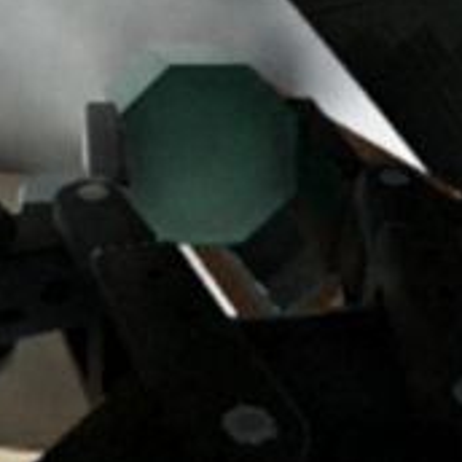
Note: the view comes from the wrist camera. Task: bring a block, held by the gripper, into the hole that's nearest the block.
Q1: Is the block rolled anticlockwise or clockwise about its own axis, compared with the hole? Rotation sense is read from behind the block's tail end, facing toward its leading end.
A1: Clockwise

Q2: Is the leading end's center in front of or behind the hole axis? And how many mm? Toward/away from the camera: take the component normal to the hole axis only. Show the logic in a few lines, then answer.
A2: Leading end at (248,190), hole at (309,227)
Gap along the axis ≈ 25.0 mm
Pushed straight in, it lands at (304,260)
Its miss has a component of 22.6 px toward the viewer
Scale that way ≈ 2.22 px/mm
Offset = 22.6 / 2.22 = 10.2 mm
=> 10.2 mm in front

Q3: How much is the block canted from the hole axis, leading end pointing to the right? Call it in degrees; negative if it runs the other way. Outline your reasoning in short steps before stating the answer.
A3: Leading end at (248,190)
30 mm back along its center line: (159,99)
If it were straight, that would be at (172,93)
The difference has a component of 13.8 px to the left
At about 4.61 px/mm, that's 13.8 / 4.61 = 3.0 mm
Its tail end leans asin(3.0 / 30) = 6° that way, so its leading end points to the right
=> 6

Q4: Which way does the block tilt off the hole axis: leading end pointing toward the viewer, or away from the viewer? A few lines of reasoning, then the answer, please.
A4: Leading end at (248,190)
30 mm back along its center line: (159,99)
If it were straight, that would be at (172,93)
The difference has a component of 5.4 px away from the viewer
At about 1.55 px/mm, that's 5.4 / 1.55 = 3.5 mm
Its tail end leans asin(3.5 / 30) = 7° that way, so its leading end points toward the viewer
=> Toward
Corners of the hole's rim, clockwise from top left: (225,245), (331,154), (406,204), (281,314)
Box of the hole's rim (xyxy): [225, 154, 406, 314]
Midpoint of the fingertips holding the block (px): (196,138)
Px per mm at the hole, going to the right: 4.0
